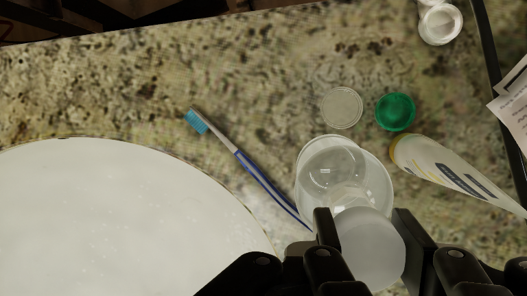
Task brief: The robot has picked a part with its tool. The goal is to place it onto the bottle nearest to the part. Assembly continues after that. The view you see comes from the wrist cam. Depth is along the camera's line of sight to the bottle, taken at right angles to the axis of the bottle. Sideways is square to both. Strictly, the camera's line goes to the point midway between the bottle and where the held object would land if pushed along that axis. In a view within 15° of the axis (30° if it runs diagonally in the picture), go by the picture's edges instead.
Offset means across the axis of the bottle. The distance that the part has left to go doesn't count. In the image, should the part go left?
No

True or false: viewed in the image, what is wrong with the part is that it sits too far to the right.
False

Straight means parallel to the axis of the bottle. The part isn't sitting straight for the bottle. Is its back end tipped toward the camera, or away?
Away

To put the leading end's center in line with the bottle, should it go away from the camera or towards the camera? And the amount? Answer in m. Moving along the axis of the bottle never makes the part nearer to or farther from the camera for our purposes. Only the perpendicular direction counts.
towards, 0.0007 m

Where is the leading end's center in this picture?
[359, 238]

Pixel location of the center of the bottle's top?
[353, 215]

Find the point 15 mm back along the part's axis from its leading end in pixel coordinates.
[367, 254]

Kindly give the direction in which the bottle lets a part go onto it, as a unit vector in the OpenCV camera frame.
[0.11, -0.10, 0.99]

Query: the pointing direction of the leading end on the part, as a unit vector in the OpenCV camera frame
[0.04, -0.18, 0.98]

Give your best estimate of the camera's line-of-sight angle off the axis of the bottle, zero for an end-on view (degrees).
17°

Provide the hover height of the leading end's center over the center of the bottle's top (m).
0.0302 m

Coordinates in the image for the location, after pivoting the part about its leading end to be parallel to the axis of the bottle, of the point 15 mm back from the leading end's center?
[365, 251]

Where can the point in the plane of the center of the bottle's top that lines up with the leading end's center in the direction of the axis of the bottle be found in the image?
[351, 218]
